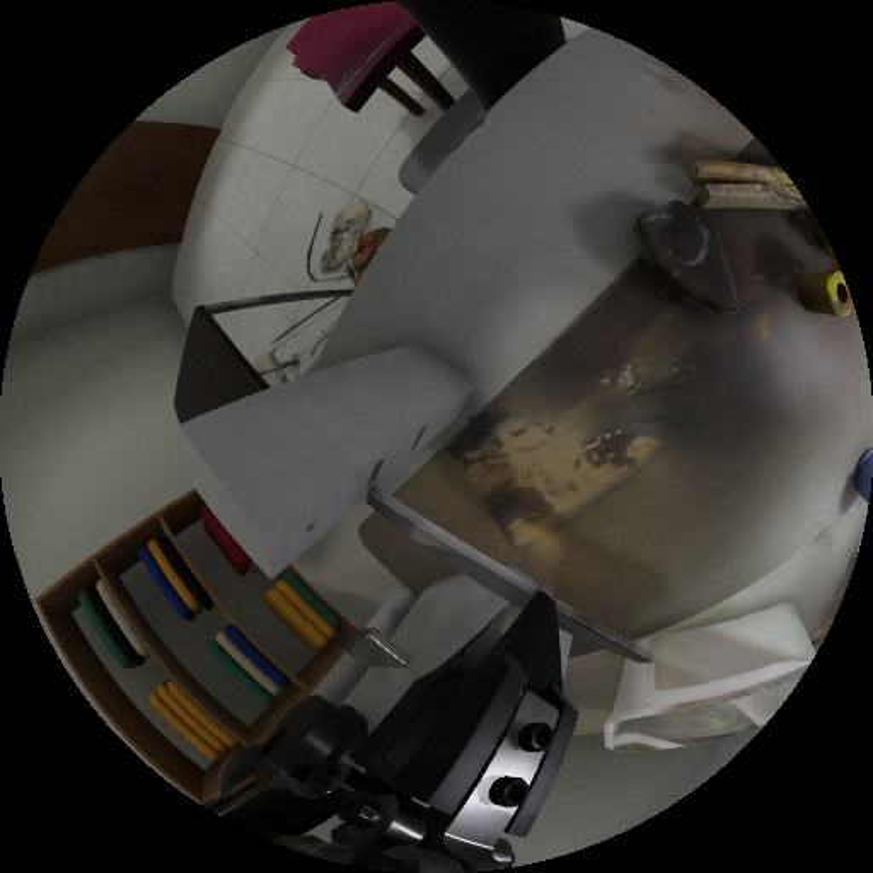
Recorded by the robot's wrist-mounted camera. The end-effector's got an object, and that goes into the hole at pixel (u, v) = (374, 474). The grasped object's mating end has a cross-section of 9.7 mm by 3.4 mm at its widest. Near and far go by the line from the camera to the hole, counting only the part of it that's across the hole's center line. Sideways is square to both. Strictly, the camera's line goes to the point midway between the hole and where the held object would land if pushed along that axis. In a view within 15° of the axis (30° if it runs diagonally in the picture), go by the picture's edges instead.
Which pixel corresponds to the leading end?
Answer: [369, 492]

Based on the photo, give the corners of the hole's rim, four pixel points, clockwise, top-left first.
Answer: [375, 464], [385, 455], [374, 483], [363, 491]

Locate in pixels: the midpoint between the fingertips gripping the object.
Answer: [536, 591]

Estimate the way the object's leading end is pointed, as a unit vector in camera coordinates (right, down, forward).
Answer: [-0.82, -0.53, 0.21]

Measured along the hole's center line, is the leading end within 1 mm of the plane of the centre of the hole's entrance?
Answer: Yes

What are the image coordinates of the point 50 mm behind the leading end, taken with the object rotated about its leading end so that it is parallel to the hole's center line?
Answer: [513, 595]

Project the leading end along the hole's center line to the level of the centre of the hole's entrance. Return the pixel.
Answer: [369, 492]

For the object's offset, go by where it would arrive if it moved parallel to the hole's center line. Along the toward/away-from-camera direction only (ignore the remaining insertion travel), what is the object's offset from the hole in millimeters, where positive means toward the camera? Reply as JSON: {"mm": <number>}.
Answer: {"mm": -8.7}

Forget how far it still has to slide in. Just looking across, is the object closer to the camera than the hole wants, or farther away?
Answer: farther away

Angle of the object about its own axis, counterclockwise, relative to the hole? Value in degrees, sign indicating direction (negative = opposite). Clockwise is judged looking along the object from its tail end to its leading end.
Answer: 11.0

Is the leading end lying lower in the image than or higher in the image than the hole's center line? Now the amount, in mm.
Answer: Lower, 4.7 mm

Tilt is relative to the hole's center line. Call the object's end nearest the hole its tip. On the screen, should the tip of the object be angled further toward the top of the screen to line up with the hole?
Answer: Yes

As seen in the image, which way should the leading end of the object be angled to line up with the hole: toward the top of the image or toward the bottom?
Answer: top

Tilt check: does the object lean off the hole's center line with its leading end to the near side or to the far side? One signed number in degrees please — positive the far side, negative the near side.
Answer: 3.4

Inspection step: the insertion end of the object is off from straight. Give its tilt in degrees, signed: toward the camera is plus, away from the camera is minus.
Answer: -3.4°
